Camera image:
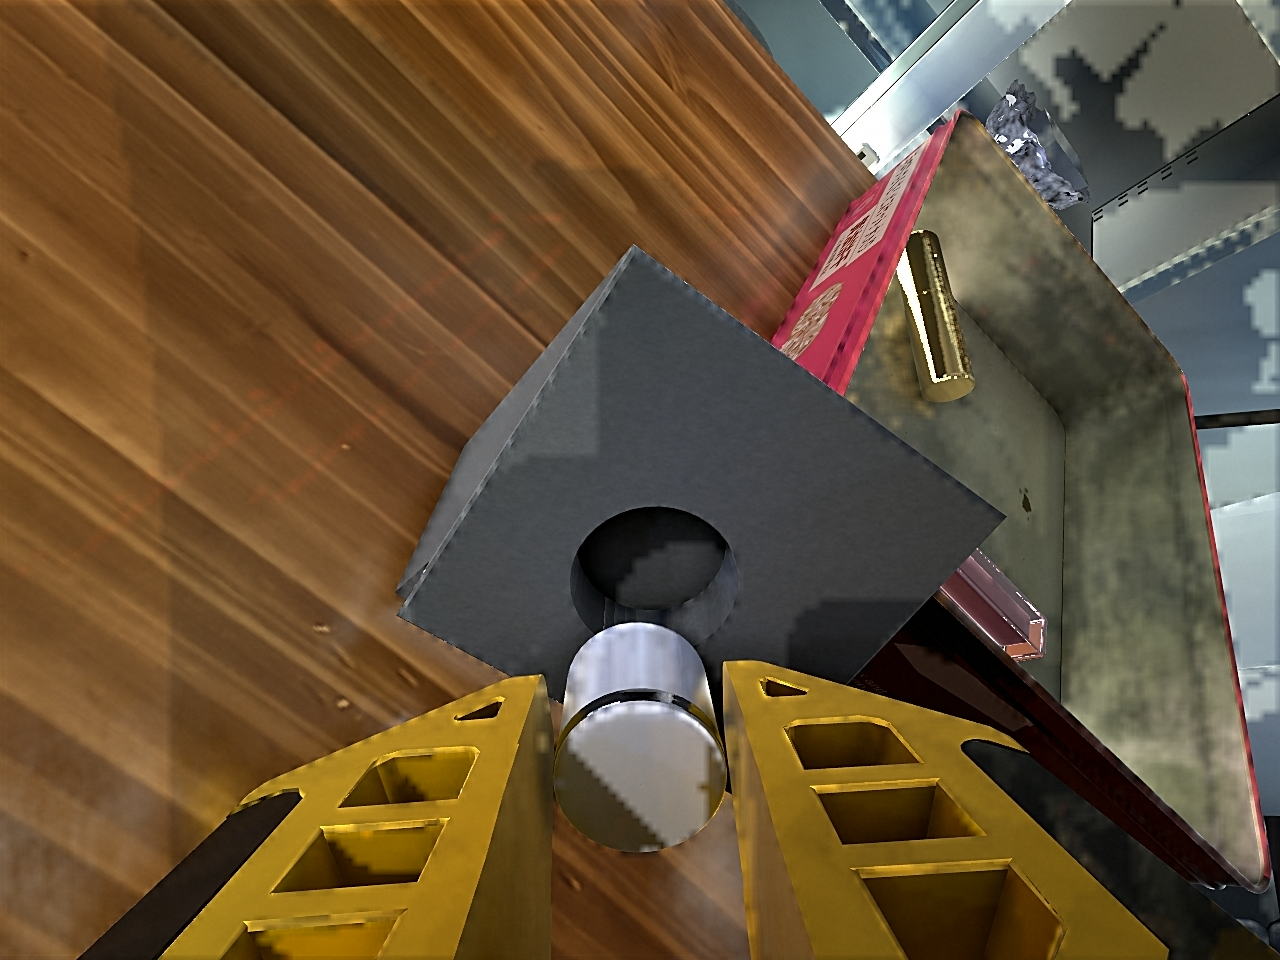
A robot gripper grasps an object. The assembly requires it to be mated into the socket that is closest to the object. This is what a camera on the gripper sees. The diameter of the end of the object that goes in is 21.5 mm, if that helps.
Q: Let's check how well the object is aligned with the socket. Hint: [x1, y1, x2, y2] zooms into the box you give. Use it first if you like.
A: [370, 380, 850, 860]
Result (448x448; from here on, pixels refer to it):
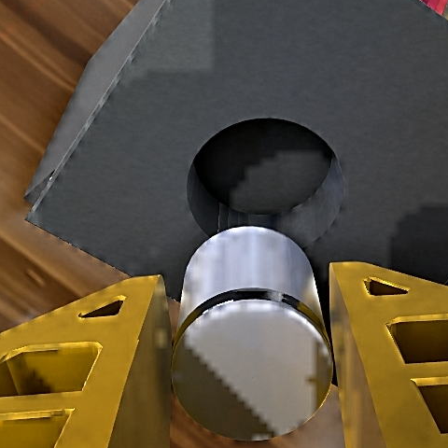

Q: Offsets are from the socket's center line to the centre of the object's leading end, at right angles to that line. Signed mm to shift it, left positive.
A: -3.3 mm

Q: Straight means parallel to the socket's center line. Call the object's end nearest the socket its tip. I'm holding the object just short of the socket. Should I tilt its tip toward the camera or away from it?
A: Toward the camera.

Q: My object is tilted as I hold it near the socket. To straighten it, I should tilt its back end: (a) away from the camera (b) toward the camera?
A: a

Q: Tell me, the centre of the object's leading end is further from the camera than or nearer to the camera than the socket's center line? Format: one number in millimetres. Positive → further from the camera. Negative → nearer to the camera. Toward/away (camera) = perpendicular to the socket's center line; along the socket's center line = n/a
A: 15.8

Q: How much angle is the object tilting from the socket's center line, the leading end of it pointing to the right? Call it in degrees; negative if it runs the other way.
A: -1
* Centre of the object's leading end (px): [249, 282]
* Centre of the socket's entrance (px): [265, 190]
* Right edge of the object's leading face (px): [313, 279]
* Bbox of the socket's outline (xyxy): [186, 118, 343, 256]
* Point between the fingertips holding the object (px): [248, 289]
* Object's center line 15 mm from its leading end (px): [251, 341]
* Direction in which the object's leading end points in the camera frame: [-0.03, -0.26, 0.96]
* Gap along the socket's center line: 2.7 mm
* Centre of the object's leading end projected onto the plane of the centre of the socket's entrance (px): [248, 272]
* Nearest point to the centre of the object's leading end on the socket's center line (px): [265, 199]
